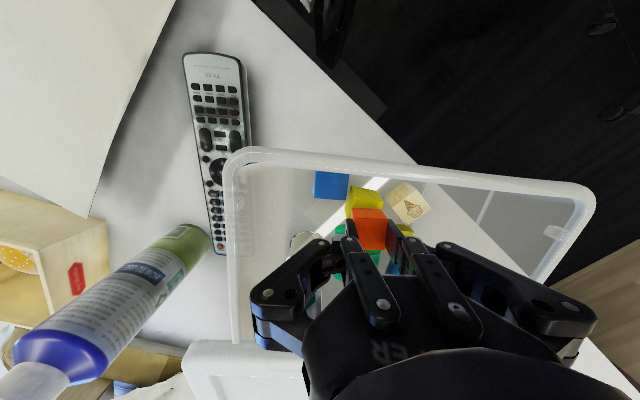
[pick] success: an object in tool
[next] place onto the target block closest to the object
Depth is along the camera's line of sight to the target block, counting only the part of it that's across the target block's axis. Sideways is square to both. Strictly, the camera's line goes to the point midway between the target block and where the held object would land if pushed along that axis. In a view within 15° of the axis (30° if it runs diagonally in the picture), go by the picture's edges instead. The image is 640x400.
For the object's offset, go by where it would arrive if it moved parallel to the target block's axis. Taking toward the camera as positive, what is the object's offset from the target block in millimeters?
-6 mm

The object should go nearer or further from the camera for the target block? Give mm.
Nearer, 6 mm.

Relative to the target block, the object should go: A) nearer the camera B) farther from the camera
A

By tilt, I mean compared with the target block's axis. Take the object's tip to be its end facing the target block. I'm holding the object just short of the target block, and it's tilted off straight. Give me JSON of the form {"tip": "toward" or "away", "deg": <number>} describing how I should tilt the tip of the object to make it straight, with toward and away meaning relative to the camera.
{"tip": "toward", "deg": 7}

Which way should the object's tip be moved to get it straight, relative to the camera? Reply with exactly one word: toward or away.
toward

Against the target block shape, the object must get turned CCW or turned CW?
CW

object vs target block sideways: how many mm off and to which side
5 mm, left
